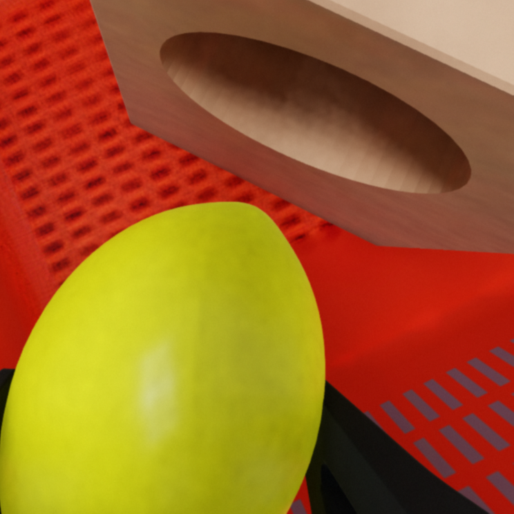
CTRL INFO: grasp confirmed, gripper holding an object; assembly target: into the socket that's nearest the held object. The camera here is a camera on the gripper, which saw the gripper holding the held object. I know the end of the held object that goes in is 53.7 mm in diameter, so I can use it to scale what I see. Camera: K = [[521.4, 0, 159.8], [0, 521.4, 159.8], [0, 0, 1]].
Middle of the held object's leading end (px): (255, 206)
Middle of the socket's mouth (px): (299, 121)
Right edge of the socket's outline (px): (455, 190)
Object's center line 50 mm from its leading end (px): (136, 447)
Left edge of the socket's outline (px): (160, 61)
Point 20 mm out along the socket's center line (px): (252, 219)
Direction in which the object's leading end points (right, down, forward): [0.45, -0.89, 0.02]
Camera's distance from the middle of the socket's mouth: 10.0 cm
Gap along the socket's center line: 17 mm
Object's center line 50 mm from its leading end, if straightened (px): (133, 459)
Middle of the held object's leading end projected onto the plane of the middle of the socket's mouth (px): (294, 126)

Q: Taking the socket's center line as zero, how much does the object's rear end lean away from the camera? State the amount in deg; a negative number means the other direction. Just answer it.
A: +6

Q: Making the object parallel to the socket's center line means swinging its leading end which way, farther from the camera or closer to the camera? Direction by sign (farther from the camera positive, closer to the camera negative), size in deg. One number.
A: +6

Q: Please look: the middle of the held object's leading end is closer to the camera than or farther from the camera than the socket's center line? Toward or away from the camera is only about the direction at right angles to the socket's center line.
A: Farther

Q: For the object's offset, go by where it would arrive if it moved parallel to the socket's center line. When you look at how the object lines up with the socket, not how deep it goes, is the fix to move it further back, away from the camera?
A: No

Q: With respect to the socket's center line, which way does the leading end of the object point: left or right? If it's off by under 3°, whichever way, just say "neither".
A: neither

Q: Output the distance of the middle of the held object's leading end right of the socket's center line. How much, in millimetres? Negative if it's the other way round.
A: 0
